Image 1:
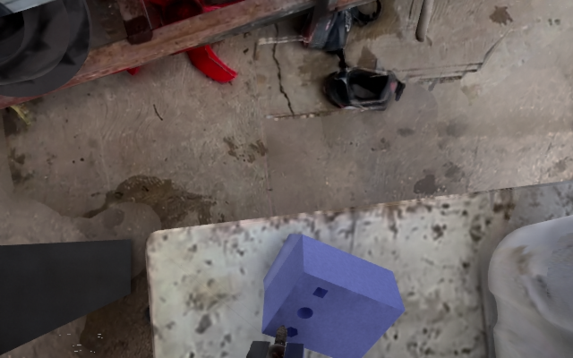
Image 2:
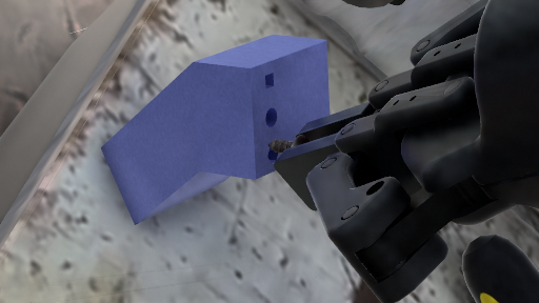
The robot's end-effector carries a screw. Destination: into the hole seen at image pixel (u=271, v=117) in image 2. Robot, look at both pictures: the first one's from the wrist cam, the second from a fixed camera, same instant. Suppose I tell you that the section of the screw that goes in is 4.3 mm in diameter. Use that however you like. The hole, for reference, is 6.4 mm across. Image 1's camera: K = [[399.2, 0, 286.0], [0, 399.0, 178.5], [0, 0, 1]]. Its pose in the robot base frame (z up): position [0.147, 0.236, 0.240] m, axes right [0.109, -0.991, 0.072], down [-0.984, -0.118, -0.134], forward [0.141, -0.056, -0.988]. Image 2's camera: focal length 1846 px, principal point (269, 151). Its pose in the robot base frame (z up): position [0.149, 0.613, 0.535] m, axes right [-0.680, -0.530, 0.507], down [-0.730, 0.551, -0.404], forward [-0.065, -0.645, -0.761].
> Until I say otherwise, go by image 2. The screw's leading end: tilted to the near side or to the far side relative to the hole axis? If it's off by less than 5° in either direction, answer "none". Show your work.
Leading end at (269, 144)
10 mm back along its center line: (291, 147)
If it were straight, that would be at (294, 148)
The difference has a component of 2.8 px to the near side
At about 1.72 px/mm, that's 2.8 / 1.72 = 1.6 mm
Its rear end leans asin(1.6 / 10) = 9° that way, so its leading end points to the far side
So: far side
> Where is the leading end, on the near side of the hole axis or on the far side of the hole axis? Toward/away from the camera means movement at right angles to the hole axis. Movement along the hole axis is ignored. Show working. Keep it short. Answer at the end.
Image 2: leading end at (269, 144), hole at (271, 117)
Image 1: leading end at (282, 325), hole at (305, 313)
Let g be the gap along the axis, d the offset away from image 2's camera, and s the offset downward in image 2
s ≈ 9.0 mm
In image 2 it looks 0.5 mm out along the axis: 0.82 g + 0.57 d - 0.01 s = 0.5
In image 1 it looks -9.1 mm across the axis (right is positive): 0.67 d - 0.74 s = -9.1
Solving: g = 3.3 mm, d = -3.6 mm
So: near side
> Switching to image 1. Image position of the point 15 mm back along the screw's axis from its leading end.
(277, 355)
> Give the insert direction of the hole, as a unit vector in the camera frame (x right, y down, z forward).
[0.01, -0.49, 0.87]
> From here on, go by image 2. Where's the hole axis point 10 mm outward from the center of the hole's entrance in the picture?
(296, 120)
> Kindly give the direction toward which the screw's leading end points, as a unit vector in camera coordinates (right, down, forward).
[-0.71, -0.10, 0.69]
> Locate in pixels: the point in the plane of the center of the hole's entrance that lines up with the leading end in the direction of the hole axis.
(261, 143)
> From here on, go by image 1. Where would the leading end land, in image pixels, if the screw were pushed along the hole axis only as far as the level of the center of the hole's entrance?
(282, 319)
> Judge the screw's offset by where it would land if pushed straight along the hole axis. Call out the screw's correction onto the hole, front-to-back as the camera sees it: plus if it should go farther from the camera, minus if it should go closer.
-3.7 mm
